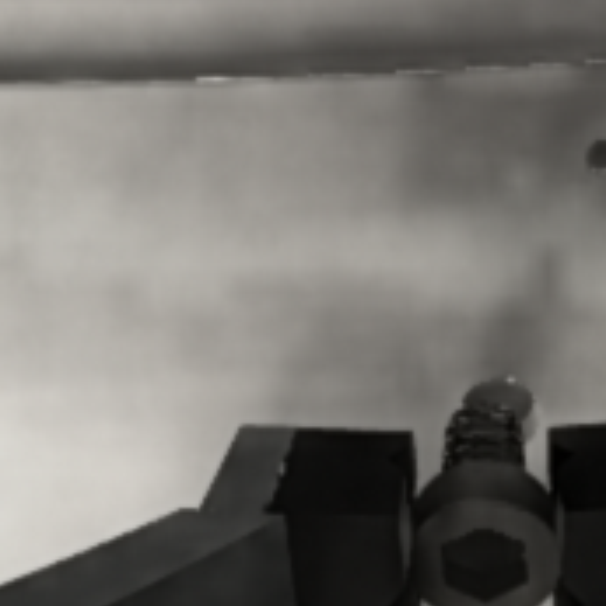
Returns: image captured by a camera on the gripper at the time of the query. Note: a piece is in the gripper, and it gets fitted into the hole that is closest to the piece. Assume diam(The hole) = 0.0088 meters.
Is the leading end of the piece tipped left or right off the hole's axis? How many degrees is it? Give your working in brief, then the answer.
Leading end at (483, 433)
20 mm back along its center line: (484, 519)
If it were straight, that would be at (482, 502)
The difference has a component of 2.0 px right
At about 11.52 px/mm, that's 2.0 / 11.52 = 0.2 mm
Its tail end leans asin(0.2 / 20) = 1° that way, so its leading end points left
Final answer: left, 1°

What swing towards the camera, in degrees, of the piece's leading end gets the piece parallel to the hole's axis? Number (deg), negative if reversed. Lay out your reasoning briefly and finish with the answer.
If it were straight, the piece would be seen about 18° from end-on
It's seen about 23° from end-on
Its tail end leans 23 - 18 = 5° farther from the camera, so its leading end points closer to the camera
Final answer: -5
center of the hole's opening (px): (499, 417)
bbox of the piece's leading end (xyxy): [444, 398, 522, 467]
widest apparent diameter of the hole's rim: 80 px
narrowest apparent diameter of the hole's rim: 73 px
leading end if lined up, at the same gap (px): (499, 434)
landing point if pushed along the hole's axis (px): (484, 416)
